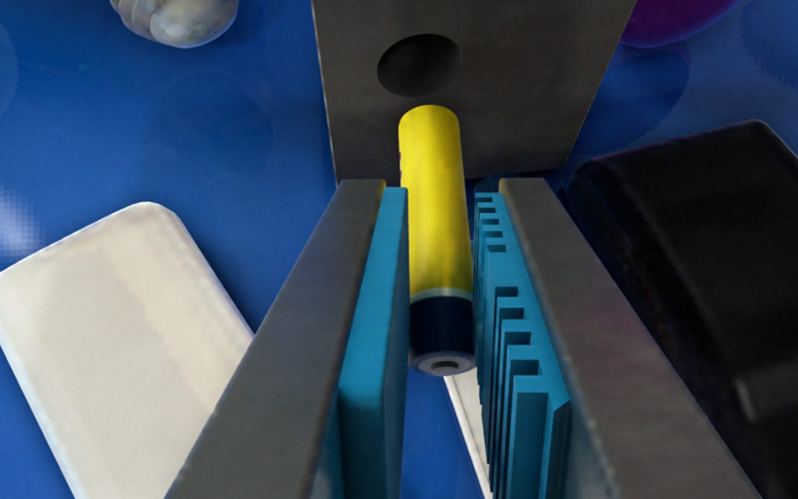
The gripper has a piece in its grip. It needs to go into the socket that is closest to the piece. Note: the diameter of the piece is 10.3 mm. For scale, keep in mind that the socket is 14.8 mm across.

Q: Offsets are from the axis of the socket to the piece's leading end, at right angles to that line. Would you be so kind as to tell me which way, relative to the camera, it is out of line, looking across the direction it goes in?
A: Away from the camera
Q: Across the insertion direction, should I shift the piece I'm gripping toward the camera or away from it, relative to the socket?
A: I should shift it toward the camera.
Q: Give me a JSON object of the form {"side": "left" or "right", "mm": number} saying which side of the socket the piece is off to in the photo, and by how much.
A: {"side": "left", "mm": 1}
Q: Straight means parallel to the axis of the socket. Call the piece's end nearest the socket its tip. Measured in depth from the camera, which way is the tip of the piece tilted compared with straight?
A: Away from the camera
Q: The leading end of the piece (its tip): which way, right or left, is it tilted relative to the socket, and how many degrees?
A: Right, 6°
